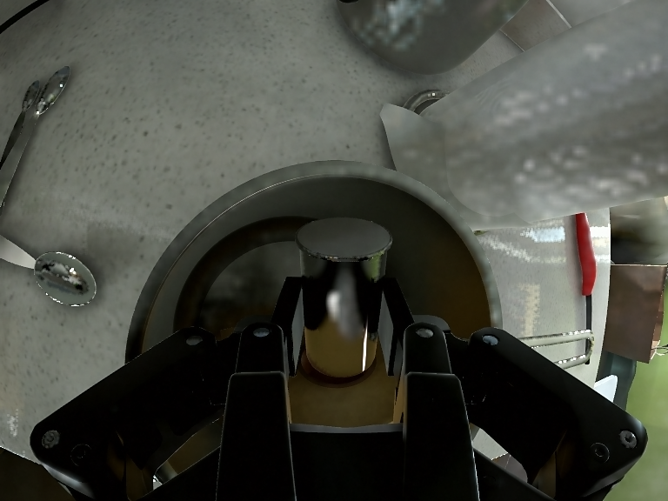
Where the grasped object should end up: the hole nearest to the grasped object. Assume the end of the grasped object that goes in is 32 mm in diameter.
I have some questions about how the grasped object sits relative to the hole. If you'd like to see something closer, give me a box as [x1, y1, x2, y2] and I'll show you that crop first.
[220, 170, 490, 440]
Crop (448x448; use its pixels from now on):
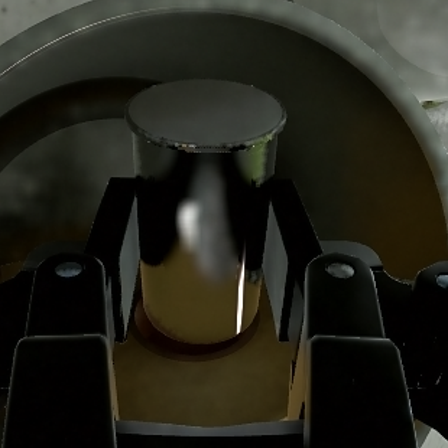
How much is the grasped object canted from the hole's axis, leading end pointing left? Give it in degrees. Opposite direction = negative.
0.4
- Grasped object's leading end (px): (200, 302)
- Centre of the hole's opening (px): (193, 312)
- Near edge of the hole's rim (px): (192, 355)
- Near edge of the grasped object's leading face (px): (200, 346)
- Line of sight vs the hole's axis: 46.7°
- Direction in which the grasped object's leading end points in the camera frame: [0.00, 0.89, 0.46]
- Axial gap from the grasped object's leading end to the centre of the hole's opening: 3.5 mm
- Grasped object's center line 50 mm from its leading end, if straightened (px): (203, 140)
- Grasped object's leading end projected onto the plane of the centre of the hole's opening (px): (200, 311)
